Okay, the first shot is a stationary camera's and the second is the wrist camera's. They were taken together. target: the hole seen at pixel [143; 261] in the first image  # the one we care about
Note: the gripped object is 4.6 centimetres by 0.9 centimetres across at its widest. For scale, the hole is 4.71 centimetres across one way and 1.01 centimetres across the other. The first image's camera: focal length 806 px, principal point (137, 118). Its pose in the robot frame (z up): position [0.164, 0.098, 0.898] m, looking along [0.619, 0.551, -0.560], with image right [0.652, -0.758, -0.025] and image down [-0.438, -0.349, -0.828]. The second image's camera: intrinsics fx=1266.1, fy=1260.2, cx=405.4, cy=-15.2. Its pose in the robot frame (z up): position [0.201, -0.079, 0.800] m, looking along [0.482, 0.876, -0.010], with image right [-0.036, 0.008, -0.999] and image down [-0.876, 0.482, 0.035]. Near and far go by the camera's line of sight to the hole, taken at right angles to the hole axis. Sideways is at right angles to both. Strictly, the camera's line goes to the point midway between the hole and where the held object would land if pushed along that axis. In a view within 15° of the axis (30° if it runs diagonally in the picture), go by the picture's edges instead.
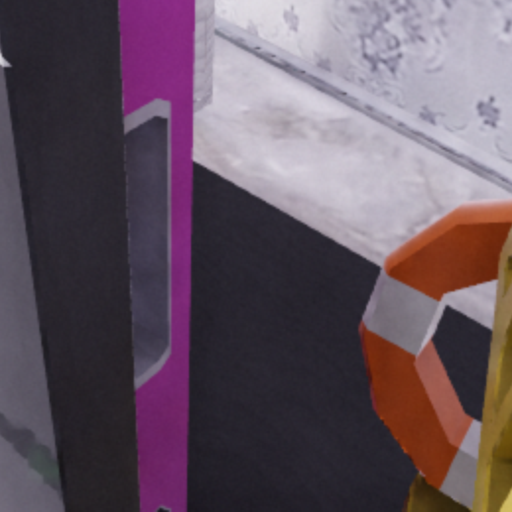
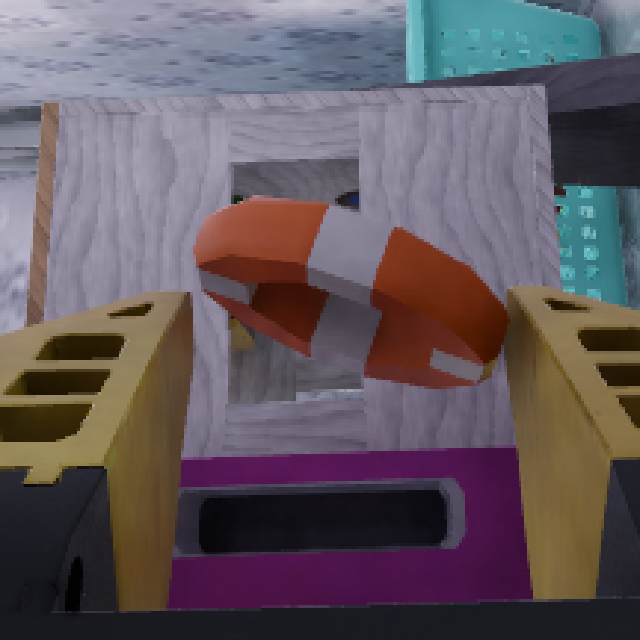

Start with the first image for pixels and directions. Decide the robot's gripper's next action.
Tilt the gripped object's tail end 3° down in the image and 7° towards the camera, pivoting on its leading end. Turn it 20° counterclockwise, as seen from its tail end. Move the gripped object 14.7 mm down in the image and 21.9 mm towards the camera. Then slide it straight in.
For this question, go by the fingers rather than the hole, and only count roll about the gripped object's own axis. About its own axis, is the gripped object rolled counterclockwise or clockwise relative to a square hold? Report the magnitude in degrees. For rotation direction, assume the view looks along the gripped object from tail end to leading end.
Clockwise, 20°
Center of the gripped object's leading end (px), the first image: (377, 287)
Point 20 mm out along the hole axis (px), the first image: (255, 339)
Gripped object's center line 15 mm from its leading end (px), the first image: (478, 339)
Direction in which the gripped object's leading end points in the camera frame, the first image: [-0.79, -0.38, 0.48]
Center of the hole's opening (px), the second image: (312, 517)
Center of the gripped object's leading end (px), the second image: (346, 342)
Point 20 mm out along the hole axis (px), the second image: (303, 513)
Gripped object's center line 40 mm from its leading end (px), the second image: (350, 257)
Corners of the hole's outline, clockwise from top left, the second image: (174, 490), (449, 480), (452, 544), (172, 555)
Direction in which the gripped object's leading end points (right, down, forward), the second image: [-0.05, 0.53, 0.85]
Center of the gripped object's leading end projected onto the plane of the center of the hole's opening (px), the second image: (353, 362)
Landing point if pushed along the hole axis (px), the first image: (252, 215)
